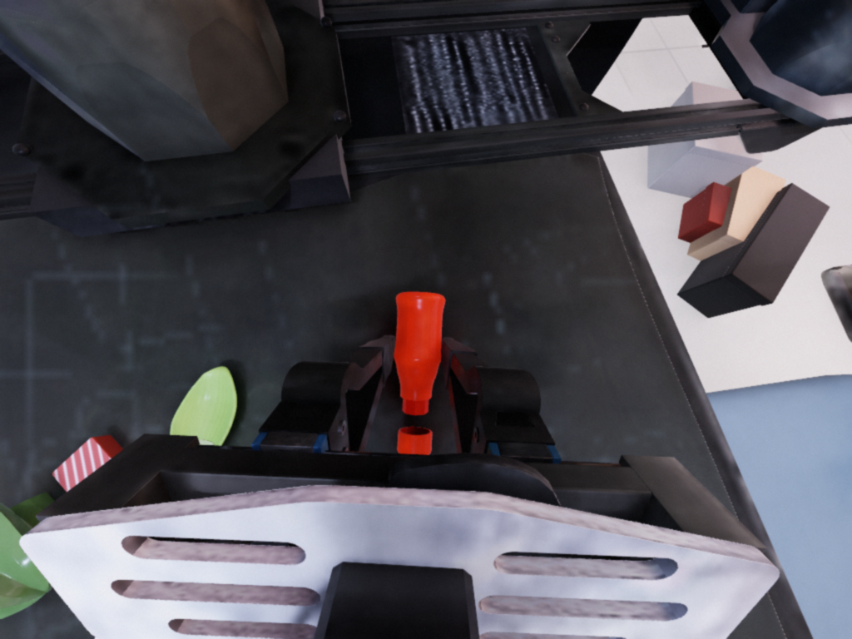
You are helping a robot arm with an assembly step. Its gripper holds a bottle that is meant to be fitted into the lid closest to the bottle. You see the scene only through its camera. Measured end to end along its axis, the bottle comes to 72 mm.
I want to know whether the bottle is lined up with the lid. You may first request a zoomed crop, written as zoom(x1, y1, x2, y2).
zoom(350, 320, 500, 470)
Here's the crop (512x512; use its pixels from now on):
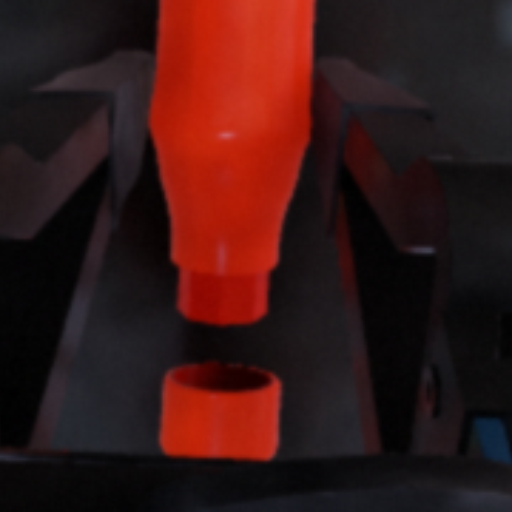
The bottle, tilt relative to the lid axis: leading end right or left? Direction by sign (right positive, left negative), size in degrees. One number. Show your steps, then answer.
Leading end at [222, 310]
50 mm back along its center line: [236, 30]
If it were straight, that would be at [238, 32]
The difference has a component of 2.2 px left
At about 5.47 px/mm, that's 2.2 / 5.47 = 0.4 mm
Its rear end leans asin(0.4 / 50) = 0° that way
So: 0
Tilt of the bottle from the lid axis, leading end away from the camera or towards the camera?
Away
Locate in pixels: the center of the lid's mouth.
[222, 377]
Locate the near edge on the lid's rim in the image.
[221, 391]
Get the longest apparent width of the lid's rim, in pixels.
98 px
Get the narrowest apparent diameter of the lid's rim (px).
26 px
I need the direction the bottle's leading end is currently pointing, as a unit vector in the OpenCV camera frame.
[-0.05, 1.00, -0.02]
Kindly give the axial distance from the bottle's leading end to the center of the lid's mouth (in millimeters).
10.9 mm
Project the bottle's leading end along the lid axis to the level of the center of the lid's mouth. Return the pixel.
[218, 374]
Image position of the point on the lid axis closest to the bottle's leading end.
[226, 312]
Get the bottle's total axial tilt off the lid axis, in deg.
7 degrees
